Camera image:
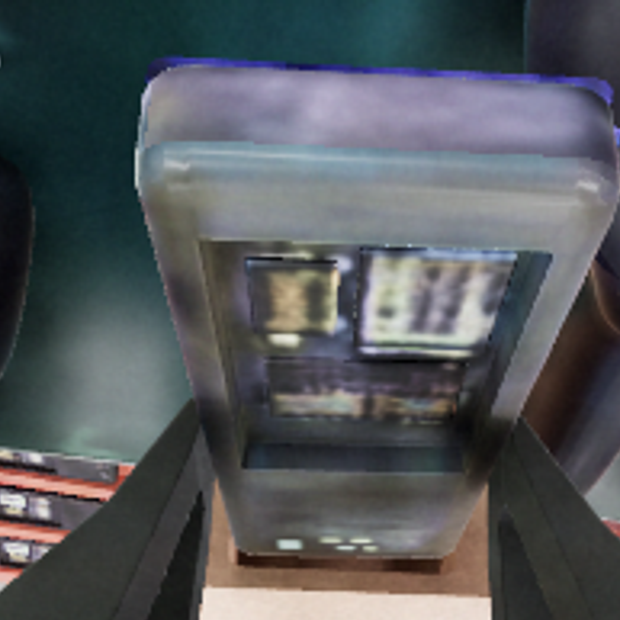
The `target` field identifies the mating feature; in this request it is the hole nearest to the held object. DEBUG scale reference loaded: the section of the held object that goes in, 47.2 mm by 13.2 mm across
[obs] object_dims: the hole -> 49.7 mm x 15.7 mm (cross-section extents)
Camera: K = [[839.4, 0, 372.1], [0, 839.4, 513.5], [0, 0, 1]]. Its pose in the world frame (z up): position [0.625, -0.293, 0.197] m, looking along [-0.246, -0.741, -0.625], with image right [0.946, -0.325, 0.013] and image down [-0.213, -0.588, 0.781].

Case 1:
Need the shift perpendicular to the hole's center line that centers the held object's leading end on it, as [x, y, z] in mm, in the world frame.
[0.0, 0.0, -0.1]
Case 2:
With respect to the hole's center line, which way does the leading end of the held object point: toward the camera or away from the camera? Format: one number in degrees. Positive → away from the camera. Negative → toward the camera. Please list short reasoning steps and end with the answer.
If it were straight, the held object would be seen about 38° from end-on
It's seen about 20° from end-on
Its back end leans 38 - 20 = 18° toward the camera, so its leading end points away from the camera
Answer: +18
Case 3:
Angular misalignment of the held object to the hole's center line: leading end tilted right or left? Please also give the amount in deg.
0°
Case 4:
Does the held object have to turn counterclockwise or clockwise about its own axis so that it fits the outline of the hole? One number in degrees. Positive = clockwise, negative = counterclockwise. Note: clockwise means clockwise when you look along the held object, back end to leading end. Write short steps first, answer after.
Across its leading end, its midline runs from [242, 530] to [445, 533]
Matched to the hole, that would run from [243, 529] to [445, 534]
So it's rolled about 1° counterclockwise
Answer: +1
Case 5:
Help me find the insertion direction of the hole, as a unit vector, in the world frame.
[-0.41, -0.91, 0.00]
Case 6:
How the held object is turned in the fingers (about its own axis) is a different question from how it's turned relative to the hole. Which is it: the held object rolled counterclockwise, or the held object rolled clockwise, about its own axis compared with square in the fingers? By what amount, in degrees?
1° counterclockwise
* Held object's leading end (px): [345, 532]
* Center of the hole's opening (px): [343, 541]
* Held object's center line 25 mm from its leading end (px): [349, 486]
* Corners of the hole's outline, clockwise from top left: [233, 508], [452, 518], [458, 575], [226, 566]
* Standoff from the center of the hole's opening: 3.4 mm
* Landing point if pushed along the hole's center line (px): [344, 541]
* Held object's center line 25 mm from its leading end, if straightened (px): [354, 454]
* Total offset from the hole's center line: 0.1 mm
